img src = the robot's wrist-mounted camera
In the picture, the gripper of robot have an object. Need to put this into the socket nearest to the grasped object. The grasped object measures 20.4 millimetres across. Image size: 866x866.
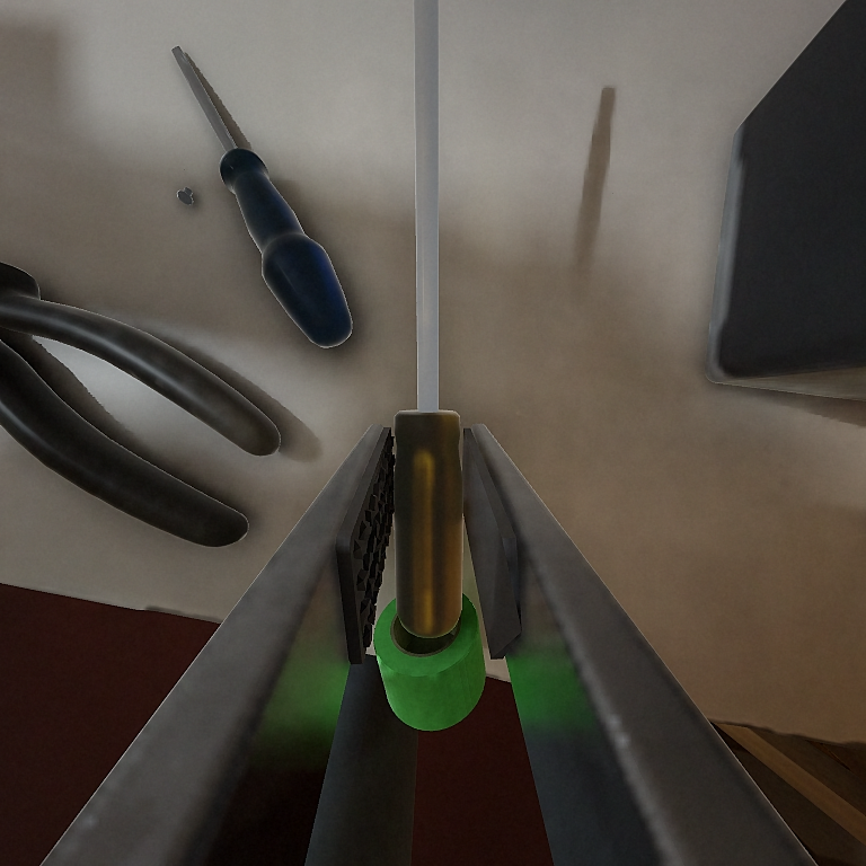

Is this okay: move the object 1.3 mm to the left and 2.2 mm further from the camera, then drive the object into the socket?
No. Tilt the object's rear end 9° to the left and 5° nearer to the camera, pivoting on its leading end. Then make that move, and push it straight in.

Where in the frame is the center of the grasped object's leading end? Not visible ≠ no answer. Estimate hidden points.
[429, 619]

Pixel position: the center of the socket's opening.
[425, 622]

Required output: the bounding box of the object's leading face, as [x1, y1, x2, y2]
[401, 600, 456, 642]

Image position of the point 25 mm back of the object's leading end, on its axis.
[428, 545]

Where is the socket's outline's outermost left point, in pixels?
[392, 632]

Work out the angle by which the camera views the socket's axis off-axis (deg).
44

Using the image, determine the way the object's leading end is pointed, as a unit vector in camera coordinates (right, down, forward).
[0.01, 0.99, 0.16]

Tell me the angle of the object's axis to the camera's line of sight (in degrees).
50

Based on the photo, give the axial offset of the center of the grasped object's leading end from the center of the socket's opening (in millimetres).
3.2

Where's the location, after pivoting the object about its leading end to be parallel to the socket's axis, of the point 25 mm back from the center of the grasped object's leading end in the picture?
[415, 551]

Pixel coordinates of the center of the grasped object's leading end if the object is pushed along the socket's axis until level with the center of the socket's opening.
[430, 627]
